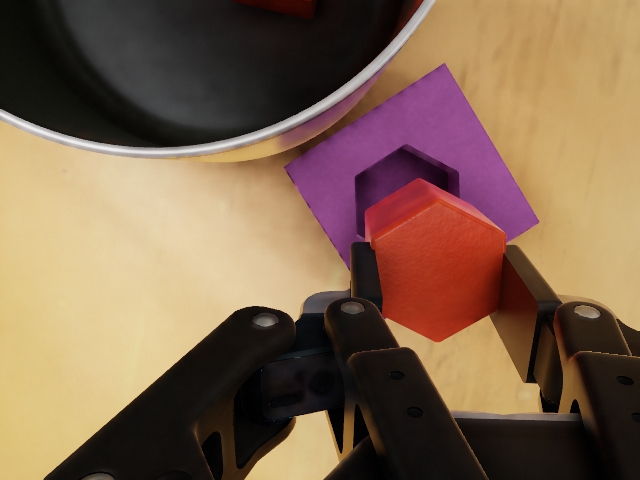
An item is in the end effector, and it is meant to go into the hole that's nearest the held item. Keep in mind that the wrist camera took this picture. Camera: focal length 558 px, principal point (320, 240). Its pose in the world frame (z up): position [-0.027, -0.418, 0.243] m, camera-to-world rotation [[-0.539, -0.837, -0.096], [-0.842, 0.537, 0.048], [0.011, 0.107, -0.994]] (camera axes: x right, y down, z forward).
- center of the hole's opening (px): (407, 204)
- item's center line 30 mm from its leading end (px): (432, 263)
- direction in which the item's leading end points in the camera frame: [0.03, -0.25, 0.97]
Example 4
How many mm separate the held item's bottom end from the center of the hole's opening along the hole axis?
Hard to tell when looking along the axis: probably 3 to 24 mm. A side view would help.
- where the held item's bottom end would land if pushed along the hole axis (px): (413, 235)
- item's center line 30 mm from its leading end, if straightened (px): (437, 248)
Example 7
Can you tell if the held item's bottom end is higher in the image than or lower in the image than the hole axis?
lower
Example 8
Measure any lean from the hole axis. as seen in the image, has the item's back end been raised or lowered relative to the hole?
it's been lowered.
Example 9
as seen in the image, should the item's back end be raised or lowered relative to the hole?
it should be raised.
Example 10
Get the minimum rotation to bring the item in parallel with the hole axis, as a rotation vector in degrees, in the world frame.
[7, 6, 0]
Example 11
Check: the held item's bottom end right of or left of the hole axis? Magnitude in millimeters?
right, 2.2 mm
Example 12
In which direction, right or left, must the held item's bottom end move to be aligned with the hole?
left
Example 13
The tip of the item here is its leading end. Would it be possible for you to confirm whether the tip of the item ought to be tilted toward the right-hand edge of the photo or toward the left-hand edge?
It ought to be tilted toward the left-hand edge.
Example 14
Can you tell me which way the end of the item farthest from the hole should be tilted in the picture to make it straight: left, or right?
Right
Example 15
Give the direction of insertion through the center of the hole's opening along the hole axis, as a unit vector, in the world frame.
[0.00, 0.00, -1.00]
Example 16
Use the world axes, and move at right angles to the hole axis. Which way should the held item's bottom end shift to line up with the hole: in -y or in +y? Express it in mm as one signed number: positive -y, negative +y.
4.1
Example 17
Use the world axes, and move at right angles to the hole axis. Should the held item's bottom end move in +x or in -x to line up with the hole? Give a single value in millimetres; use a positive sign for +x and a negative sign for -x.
10.6
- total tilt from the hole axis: 9 degrees
